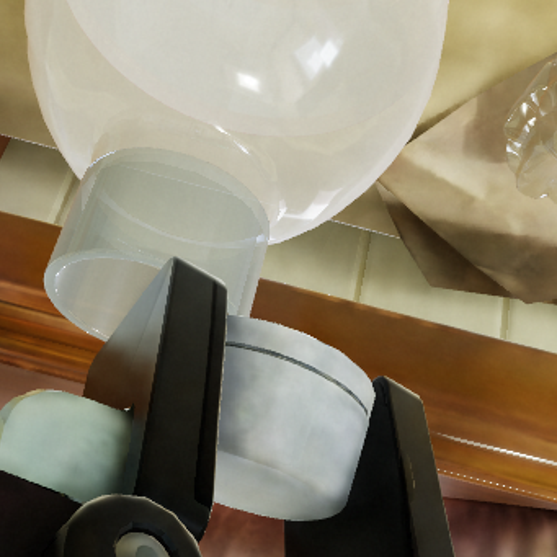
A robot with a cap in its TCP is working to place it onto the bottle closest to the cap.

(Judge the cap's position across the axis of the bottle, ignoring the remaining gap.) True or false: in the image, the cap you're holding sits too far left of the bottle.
False

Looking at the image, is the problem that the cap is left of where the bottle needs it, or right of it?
It's right of it.

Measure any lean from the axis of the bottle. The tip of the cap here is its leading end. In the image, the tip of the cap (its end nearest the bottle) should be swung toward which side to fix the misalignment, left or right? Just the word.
left

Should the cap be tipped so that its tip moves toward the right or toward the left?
Its tip should move toward the left.

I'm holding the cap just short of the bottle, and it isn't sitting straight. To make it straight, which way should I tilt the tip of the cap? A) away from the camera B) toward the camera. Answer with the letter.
A

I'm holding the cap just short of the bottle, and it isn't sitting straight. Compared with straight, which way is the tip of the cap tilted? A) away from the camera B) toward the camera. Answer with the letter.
B
